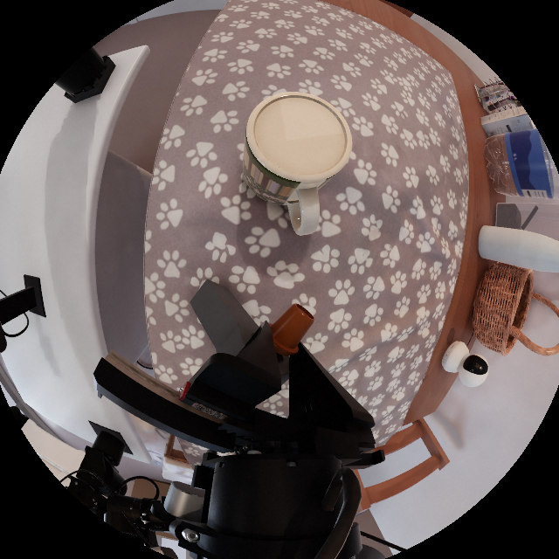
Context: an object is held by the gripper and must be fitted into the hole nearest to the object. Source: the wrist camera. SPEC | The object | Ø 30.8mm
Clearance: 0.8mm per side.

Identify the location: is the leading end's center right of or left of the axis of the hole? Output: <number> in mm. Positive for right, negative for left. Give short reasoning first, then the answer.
Leading end at [277, 343], hole at [267, 347]
Gap along the axis ≈ 8.5 mm
Pushed straight in, it lands at [269, 351]
Its miss has a component of 4.0 px right
Scale that way ≈ 1.31 px/mm
Offset = 4.0 / 1.31 = 3.1 mm
Answer: 3.1
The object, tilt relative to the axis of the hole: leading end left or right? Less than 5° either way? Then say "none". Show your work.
Leading end at [277, 343]
30 mm back along its center line: [302, 314]
If it were straight, that would be at [304, 314]
The difference has a component of 1.0 px left
At about 1.4 px/mm, that's 1.0 / 1.4 = 0.7 mm
Its rear end leans asin(0.7 / 30) = 1° that way, so its leading end points right
Answer: none
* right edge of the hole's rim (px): [283, 361]
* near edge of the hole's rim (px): [262, 353]
